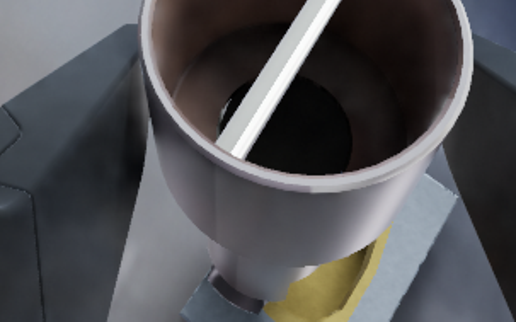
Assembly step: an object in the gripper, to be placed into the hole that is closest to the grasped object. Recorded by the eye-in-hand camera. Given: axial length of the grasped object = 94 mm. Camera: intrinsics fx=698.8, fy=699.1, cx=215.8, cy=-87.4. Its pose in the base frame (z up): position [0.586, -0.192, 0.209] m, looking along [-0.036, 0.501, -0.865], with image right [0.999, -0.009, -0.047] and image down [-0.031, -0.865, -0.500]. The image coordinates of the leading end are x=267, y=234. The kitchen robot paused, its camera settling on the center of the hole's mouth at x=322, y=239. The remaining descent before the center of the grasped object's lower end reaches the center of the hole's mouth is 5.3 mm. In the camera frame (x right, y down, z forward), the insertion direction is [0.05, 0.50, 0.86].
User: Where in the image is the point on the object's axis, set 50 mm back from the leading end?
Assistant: x=281, y=152
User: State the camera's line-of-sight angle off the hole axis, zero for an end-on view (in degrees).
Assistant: 7°
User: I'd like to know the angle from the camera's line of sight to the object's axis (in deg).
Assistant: 16°
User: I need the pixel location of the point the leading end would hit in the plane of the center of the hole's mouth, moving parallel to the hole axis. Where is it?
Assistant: x=266, y=237
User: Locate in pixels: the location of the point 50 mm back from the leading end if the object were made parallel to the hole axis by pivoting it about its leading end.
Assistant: x=271, y=204
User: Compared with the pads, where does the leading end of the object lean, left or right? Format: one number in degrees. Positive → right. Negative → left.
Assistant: 0
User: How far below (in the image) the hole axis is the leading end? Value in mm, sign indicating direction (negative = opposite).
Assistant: -1
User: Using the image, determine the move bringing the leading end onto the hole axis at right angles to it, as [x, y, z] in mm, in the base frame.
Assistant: [13.2, -0.6, 0.0]
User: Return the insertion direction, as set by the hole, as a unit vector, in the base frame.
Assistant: [0.00, 0.00, -1.00]
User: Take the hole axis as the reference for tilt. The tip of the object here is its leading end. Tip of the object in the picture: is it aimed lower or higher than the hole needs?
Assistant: lower
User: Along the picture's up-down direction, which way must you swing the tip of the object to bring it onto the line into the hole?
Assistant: Upward
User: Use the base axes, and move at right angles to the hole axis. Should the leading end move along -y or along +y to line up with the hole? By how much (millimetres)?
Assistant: -y, 1 mm
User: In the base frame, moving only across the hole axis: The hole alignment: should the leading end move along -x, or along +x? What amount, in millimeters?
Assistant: +x, 13 mm
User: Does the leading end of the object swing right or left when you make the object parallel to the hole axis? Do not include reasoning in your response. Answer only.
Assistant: right
